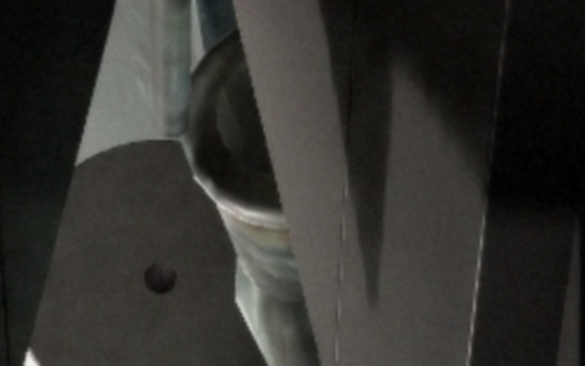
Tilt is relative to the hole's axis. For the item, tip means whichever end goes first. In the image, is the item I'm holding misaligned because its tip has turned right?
Yes
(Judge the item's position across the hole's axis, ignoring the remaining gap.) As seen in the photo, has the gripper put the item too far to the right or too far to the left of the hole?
It has put it too far to the left.
